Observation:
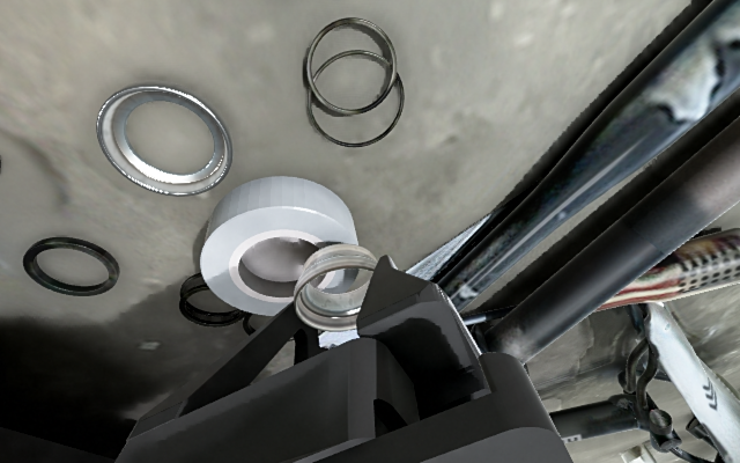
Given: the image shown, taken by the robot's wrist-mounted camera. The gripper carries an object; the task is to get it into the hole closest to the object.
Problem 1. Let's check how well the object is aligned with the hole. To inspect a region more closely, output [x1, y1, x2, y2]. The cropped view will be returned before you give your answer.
[180, 130, 470, 420]
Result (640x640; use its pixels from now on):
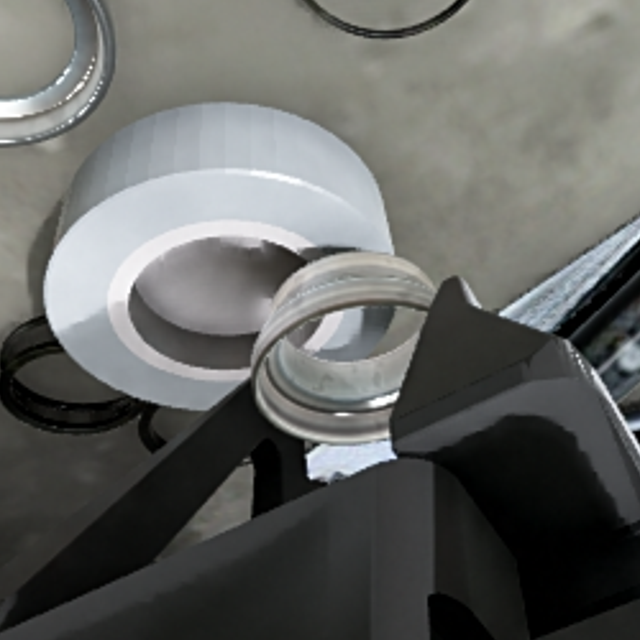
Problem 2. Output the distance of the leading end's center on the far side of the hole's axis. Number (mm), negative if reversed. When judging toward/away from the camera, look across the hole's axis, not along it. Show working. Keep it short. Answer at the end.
Leading end at [354, 311], hole at [230, 307]
Gap along the axis ≈ 10.5 mm
Pushed straight in, it lands at [349, 275]
Its miss has a component of 22.2 px toward the camera
Scale that way ≈ 3.32 px/mm
Offset = 22.2 / 3.32 = 6.7 mm
=> -6.7
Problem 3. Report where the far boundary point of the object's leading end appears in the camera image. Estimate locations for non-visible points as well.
[354, 365]
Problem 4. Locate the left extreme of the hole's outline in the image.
[129, 316]
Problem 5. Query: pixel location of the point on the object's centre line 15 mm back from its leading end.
[363, 369]
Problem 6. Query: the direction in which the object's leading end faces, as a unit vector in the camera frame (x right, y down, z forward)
[-0.17, -0.64, 0.75]
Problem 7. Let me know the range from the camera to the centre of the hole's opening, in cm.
17.6 cm
